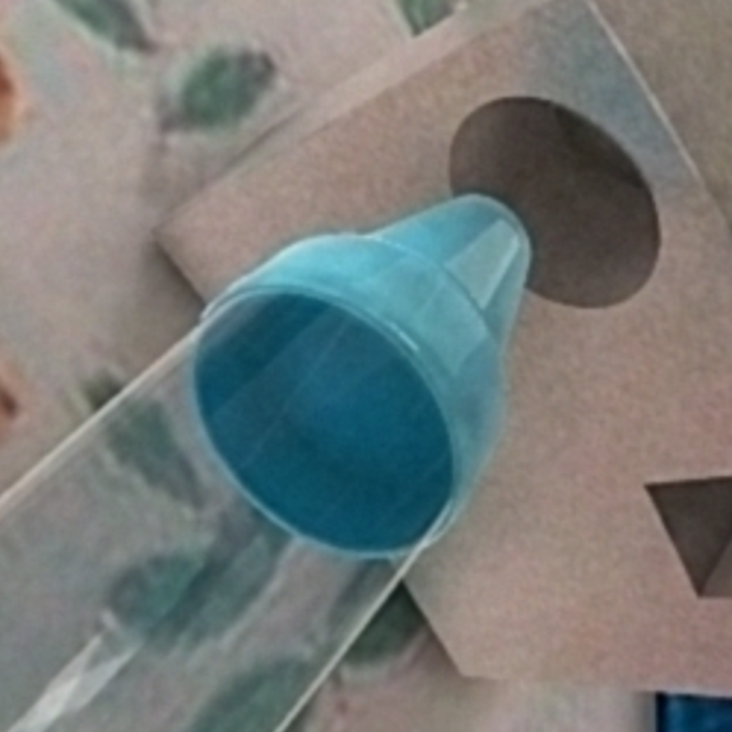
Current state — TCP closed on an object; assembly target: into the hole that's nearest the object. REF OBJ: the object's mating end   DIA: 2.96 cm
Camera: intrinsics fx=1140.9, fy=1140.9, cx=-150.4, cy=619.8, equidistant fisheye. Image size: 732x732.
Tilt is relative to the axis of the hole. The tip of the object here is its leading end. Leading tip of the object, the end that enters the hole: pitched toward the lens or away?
Away
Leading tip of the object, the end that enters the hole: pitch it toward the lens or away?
Toward the lens
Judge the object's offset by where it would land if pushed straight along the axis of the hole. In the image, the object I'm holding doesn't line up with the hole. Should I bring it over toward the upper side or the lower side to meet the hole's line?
lower
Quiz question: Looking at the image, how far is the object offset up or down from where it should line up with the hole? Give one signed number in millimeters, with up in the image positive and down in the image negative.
+3.6 mm
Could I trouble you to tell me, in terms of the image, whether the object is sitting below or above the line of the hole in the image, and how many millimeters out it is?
Above, 3.6 mm
